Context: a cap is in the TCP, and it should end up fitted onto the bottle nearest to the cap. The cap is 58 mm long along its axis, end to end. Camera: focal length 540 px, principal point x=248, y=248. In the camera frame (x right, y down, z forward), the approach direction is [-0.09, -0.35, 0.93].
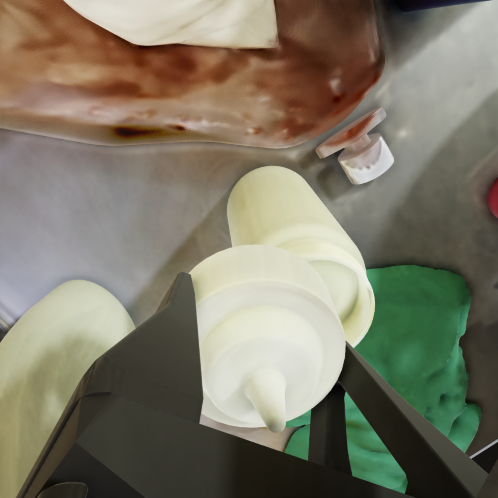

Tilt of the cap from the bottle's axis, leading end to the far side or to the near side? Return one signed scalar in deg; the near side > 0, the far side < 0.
3
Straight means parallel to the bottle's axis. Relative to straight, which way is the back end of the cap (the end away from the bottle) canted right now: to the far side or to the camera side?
Far side
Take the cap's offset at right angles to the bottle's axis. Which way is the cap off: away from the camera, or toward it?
toward
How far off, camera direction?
24 mm too close to the camera.
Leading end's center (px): x=251, y=317
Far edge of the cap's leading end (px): x=273, y=379
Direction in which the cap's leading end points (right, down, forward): [-0.09, -0.41, 0.91]
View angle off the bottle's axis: 30 deg
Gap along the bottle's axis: 32 mm
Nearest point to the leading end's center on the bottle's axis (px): x=334, y=354
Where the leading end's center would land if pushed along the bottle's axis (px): x=244, y=279
